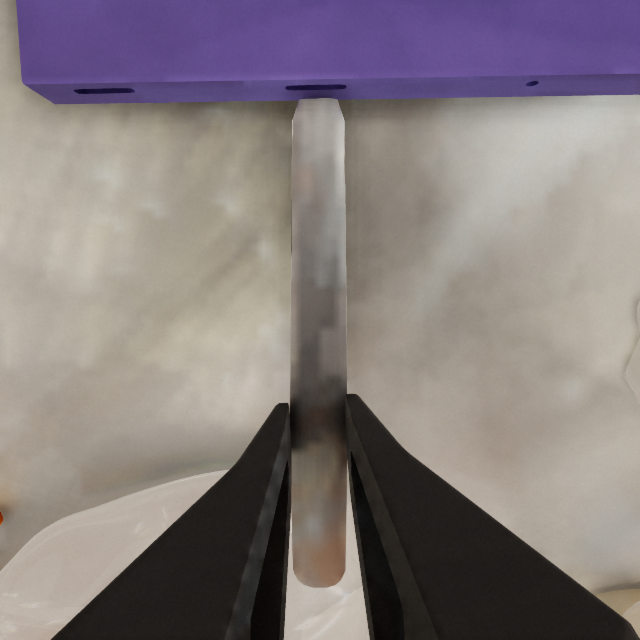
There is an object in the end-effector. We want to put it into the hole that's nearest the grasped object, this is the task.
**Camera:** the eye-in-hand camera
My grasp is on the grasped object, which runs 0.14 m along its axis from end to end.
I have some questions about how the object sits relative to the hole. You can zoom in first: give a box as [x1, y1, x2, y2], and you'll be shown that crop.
[190, 70, 430, 310]
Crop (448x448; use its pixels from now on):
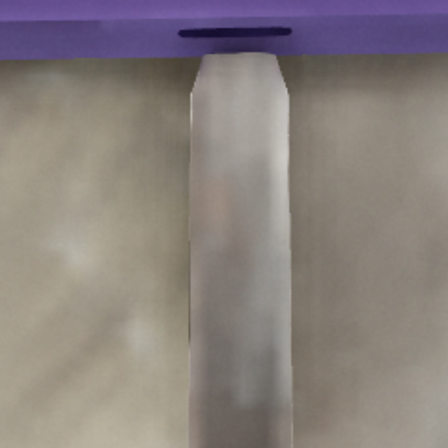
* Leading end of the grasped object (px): [239, 53]
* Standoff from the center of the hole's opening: 0.6 mm
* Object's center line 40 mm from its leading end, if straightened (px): [241, 413]

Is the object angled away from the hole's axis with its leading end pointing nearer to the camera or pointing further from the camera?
Nearer

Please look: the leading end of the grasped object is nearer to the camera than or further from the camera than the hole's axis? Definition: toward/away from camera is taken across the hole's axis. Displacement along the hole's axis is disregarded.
Further

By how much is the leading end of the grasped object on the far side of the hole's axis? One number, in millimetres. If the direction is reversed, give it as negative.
3.7

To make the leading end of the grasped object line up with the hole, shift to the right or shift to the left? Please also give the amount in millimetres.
Left, 0.5 mm
